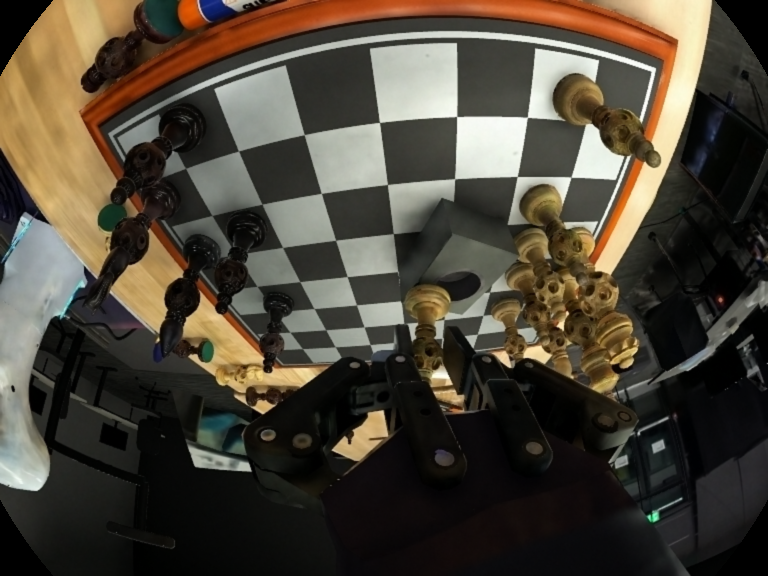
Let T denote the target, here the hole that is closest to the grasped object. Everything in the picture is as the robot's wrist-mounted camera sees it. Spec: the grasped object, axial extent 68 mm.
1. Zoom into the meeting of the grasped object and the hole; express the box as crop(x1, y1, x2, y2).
crop(360, 230, 520, 390)
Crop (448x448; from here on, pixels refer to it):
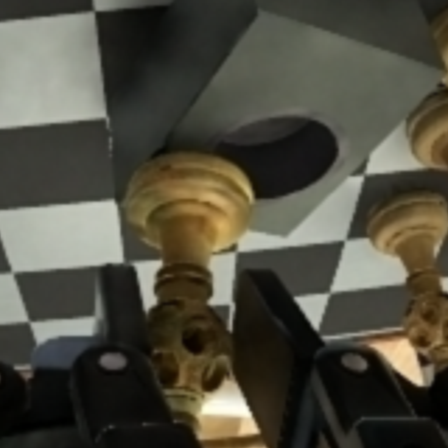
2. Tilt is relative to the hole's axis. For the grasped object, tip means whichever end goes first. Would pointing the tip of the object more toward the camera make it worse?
No
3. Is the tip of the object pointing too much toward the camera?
No
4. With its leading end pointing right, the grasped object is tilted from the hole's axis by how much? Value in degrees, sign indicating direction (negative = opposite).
9
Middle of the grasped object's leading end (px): [191, 189]
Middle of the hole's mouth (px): [272, 160]
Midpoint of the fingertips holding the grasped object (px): [183, 309]
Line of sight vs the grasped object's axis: 52°
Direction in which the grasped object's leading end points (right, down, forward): [0.14, -0.77, 0.63]
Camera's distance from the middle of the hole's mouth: 19.9 cm
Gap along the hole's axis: 0.63 cm
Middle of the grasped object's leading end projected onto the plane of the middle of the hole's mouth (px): [187, 167]
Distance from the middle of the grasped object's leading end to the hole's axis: 2.00 cm
